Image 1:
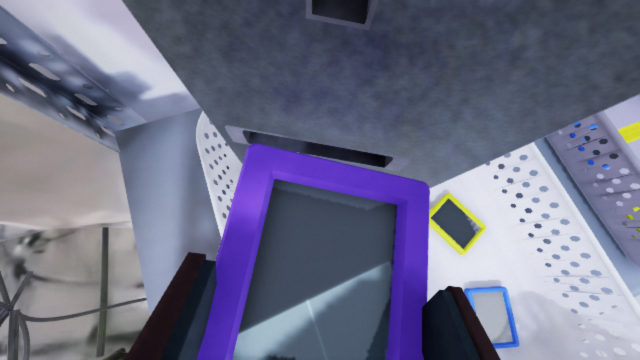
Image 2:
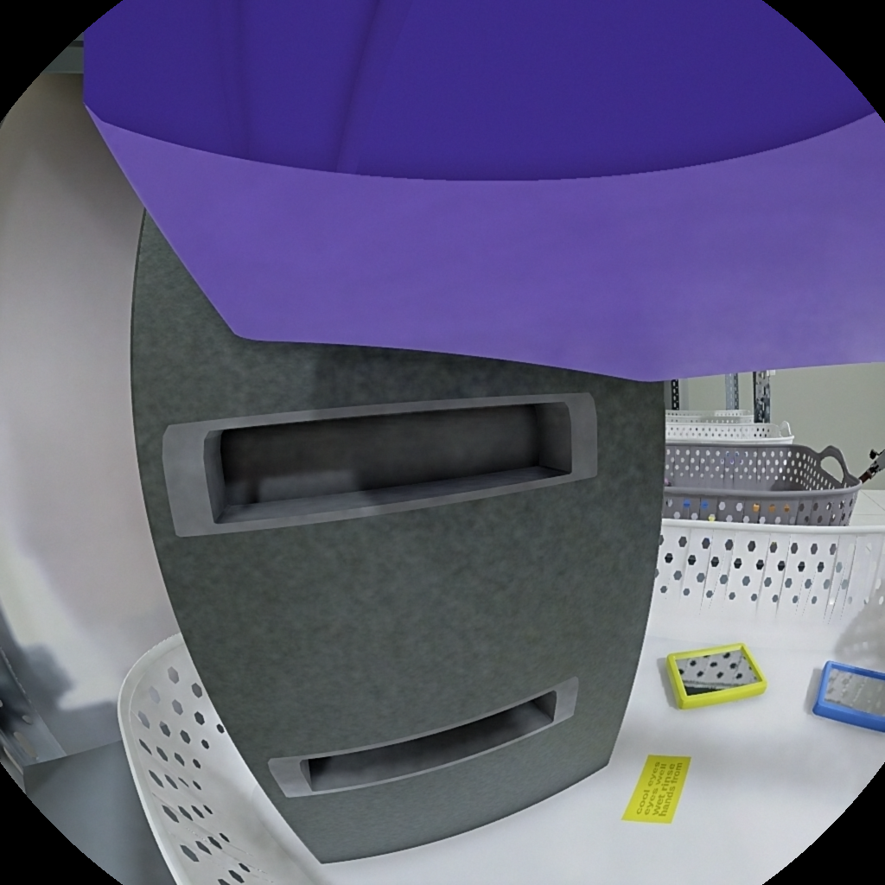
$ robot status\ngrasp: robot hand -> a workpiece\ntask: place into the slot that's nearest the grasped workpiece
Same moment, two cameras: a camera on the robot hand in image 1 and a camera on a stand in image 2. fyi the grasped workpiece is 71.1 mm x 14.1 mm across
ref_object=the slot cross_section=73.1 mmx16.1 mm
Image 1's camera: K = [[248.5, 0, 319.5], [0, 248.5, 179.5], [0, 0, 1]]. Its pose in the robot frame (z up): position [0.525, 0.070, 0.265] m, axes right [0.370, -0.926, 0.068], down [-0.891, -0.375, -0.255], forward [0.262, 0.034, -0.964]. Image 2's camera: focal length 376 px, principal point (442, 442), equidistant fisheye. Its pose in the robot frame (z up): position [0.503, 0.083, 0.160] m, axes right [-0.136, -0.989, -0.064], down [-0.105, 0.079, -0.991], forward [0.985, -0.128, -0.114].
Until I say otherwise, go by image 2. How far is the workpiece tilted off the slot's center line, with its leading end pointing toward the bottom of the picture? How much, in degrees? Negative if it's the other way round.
+3

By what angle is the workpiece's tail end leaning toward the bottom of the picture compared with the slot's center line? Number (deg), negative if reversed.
-3

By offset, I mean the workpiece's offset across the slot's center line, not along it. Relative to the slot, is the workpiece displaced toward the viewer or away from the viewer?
Away from the viewer

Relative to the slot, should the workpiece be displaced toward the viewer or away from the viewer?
Toward the viewer

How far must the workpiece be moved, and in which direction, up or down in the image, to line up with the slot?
21.9 mm down

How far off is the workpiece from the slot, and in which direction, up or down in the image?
21.9 mm up

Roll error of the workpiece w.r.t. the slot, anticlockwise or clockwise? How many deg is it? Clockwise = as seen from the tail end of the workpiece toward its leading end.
Clockwise, 7 degrees

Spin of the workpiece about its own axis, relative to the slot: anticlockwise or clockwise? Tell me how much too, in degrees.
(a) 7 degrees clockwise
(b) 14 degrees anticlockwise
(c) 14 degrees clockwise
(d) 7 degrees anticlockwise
a
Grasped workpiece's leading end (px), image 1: (340, 167)
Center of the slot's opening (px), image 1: (317, 149)
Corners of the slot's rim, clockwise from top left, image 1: (240, 129), (395, 157), (384, 167), (247, 143)
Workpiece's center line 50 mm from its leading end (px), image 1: (319, 306)
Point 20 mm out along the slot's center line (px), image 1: (310, 188)
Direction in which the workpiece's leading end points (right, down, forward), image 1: [0.16, -0.94, 0.31]
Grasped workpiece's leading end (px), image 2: (490, 313)
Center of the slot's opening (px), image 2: (409, 457)
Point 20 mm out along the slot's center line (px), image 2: (450, 475)
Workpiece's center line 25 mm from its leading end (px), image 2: (604, 250)
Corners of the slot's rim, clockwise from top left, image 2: (200, 431), (570, 401), (571, 473), (214, 524)
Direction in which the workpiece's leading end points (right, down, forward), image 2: [-0.34, -0.03, 0.94]
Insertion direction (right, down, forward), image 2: [-0.34, -0.09, 0.93]
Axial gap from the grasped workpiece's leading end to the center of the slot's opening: 14.6 mm
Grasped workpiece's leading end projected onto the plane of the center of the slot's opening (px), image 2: (454, 331)
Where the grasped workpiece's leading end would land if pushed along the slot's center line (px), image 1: (345, 133)

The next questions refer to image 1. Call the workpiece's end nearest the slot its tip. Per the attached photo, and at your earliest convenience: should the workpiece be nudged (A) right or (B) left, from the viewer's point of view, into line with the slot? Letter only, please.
B

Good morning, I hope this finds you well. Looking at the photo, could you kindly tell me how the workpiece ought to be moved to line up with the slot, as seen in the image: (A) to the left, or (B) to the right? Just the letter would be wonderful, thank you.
A

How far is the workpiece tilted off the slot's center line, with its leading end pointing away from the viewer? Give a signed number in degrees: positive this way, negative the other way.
+3

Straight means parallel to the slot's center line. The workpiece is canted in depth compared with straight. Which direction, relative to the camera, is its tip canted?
Away from the camera
